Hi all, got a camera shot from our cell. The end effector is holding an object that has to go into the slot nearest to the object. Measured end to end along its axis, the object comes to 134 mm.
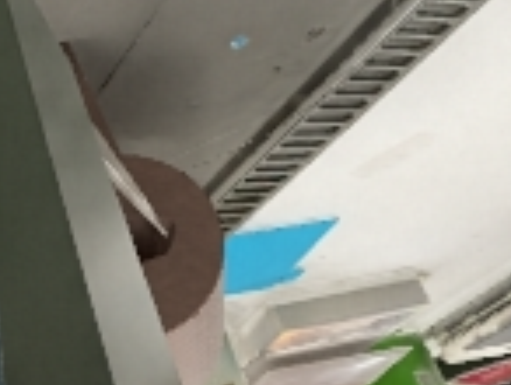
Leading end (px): (115, 248)
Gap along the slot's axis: 10.4 mm
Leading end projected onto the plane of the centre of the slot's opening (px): (120, 269)

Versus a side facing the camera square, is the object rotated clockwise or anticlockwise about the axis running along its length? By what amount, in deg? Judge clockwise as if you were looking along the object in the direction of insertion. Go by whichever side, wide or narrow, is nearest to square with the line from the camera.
Clockwise, 21 deg

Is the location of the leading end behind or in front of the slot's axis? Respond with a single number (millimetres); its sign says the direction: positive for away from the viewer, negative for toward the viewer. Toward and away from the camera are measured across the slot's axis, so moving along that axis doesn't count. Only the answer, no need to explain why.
-5.0

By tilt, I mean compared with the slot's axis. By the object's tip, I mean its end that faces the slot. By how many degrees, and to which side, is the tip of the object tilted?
10° to the right

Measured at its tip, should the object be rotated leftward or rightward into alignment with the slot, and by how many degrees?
Leftward, 10°
